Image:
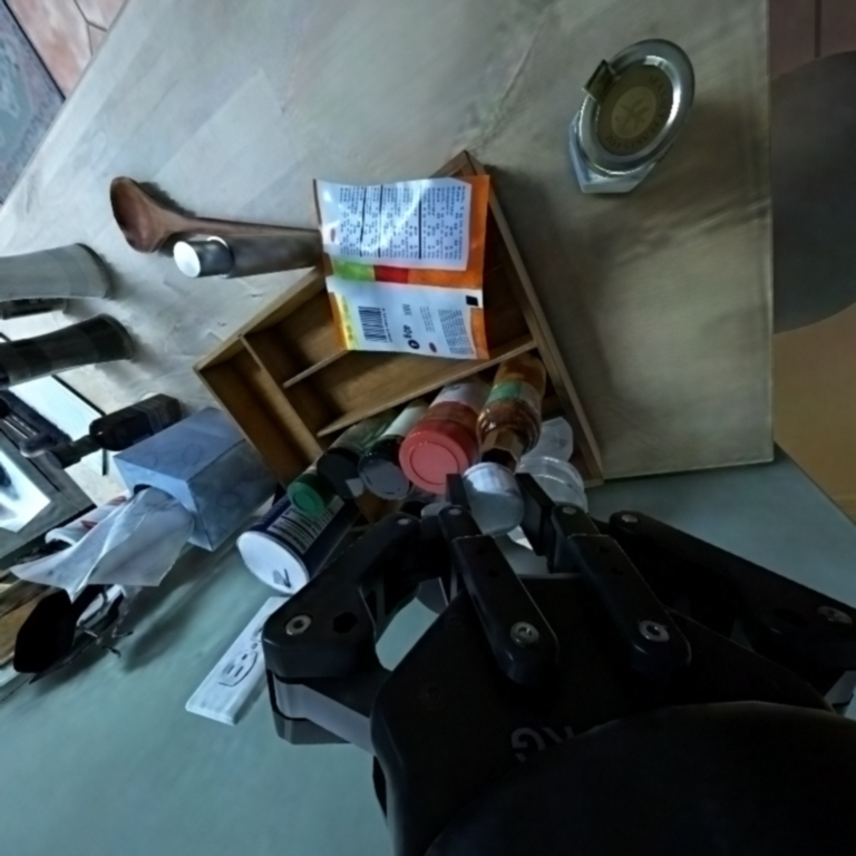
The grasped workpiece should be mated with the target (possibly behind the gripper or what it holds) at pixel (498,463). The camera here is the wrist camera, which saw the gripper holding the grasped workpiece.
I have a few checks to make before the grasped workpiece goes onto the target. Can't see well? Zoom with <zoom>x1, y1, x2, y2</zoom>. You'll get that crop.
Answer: <zoom>420, 410, 550, 540</zoom>
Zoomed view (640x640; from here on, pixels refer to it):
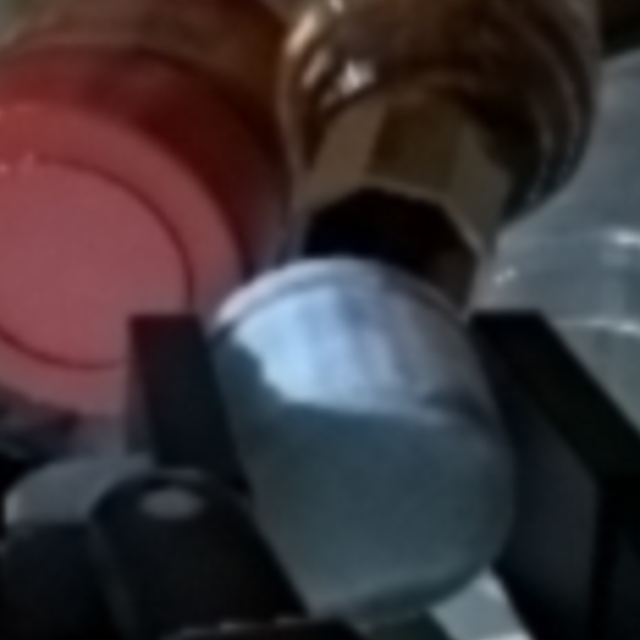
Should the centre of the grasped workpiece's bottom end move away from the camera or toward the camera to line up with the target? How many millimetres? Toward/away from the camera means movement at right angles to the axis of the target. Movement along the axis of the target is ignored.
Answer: away, 4.9 mm
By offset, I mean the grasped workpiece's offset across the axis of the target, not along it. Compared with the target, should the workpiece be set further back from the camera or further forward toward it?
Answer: Further back
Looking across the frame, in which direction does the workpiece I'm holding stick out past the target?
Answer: To the left.
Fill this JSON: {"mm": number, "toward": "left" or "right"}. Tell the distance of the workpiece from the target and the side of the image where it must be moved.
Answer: {"mm": 2.3, "toward": "right"}
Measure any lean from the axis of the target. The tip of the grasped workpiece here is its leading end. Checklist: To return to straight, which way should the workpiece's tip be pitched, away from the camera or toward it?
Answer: The tip should be pitched 9.2° toward the camera.
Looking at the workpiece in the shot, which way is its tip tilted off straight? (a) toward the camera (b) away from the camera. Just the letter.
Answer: b
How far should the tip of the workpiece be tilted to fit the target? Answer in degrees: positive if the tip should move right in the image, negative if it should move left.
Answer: +19.0°
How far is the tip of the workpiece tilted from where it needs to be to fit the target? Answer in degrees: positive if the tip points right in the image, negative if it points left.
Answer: -19.0°
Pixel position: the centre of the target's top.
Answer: (387, 263)
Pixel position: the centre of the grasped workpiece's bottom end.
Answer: (328, 385)
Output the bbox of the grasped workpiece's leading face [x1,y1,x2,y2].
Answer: [182, 256, 475, 505]
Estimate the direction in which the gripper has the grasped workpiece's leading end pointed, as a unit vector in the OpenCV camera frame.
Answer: [-0.02, -0.40, 0.92]
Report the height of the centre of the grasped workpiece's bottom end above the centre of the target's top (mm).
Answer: 30.0 mm
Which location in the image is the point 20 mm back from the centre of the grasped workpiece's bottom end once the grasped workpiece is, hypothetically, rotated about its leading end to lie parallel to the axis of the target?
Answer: (287, 521)
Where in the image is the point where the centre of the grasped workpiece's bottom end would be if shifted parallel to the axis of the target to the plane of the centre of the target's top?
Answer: (377, 224)
